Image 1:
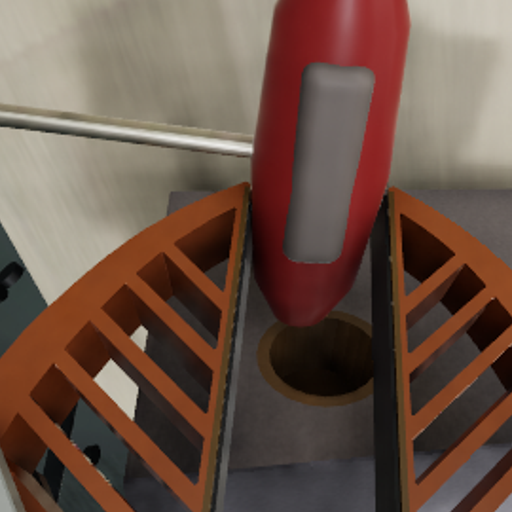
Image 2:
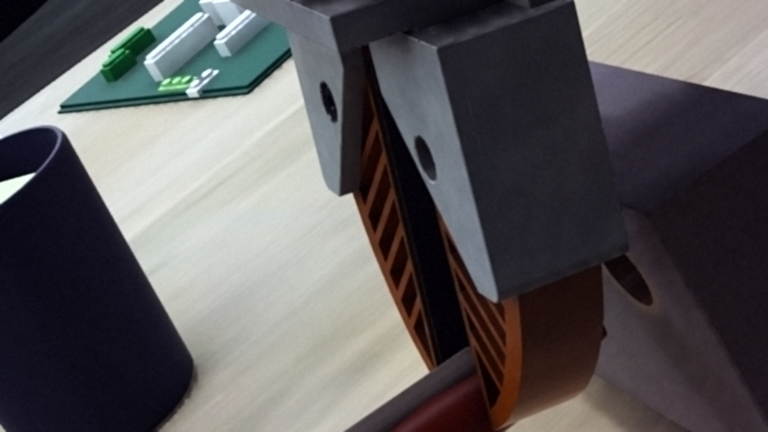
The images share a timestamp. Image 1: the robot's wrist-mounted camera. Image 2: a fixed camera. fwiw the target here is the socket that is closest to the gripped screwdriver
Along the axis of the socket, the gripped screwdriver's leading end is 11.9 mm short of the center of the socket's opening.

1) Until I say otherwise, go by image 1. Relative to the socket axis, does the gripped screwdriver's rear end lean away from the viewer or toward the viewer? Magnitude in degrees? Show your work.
If it were straight, the gripped screwdriver would be seen about 36° from end-on
It's seen about 36° from end-on
Its rear end leans 36 - 36 = 0°
Final answer: 0°
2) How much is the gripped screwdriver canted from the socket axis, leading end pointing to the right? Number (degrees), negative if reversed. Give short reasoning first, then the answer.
Leading end at (299, 311)
50 mm back along its center line: (326, 128)
If it were straight, that would be at (321, 127)
The difference has a component of 5.7 px to the right
At about 5.85 px/mm, that's 5.7 / 5.85 = 1.0 mm
Its rear end leans asin(1.0 / 50) = 1° that way, so its leading end points to the left
Final answer: -1
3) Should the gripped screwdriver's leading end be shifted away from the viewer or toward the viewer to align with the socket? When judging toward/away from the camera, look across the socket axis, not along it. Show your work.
Image 1: leading end at (299, 311), socket at (324, 354)
Image 2: leading end at (596, 315), socket at (622, 269)
Let g be the gap along the axis, d the offset away from image 1's camera, and s the offset to the right in image 1
s ≈ -6.9 mm
In image 1 it looks 7.5 mm out along the axis: 0.55 g + 0.84 d + 0.04 s = 7.5
In image 2 it looks 10.4 mm out along the axis: 0.97 g + 0.13 d + 0.2 s = 10.4
Solving: g = 12.0 mm, d = 1.4 mm
Final answer: toward
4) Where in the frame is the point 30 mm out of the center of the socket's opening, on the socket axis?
(339, 264)
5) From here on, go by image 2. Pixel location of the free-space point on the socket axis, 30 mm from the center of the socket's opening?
(513, 345)
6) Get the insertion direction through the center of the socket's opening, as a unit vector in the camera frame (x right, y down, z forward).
[0.82, -0.56, 0.16]
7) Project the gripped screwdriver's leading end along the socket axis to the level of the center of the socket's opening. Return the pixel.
(639, 285)
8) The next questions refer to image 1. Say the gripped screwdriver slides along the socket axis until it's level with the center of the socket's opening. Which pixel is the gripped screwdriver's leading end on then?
(295, 344)
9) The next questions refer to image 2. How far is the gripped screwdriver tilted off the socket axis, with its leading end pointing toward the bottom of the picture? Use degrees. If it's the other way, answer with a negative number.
1
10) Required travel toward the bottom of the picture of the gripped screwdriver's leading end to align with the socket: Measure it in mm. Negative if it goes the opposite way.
-5.1
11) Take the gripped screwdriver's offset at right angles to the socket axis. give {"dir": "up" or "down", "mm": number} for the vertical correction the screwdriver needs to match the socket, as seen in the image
{"dir": "up", "mm": 5.1}
